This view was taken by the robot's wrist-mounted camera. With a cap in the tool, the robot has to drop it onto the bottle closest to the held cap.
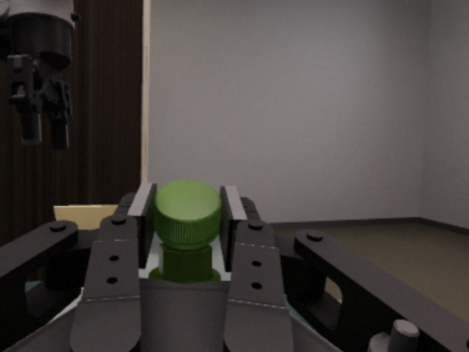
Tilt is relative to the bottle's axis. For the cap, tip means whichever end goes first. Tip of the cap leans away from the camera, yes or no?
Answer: Yes
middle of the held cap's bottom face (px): (187, 225)
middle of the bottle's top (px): (185, 245)
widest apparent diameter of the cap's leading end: 65 px
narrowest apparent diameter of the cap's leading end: 46 px
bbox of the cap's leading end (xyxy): [154, 203, 219, 249]
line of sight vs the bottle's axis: 73°
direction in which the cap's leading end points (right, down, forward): [-0.03, 0.83, 0.55]
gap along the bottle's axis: 9.6 mm
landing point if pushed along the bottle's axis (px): (186, 245)
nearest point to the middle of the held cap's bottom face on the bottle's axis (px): (185, 224)
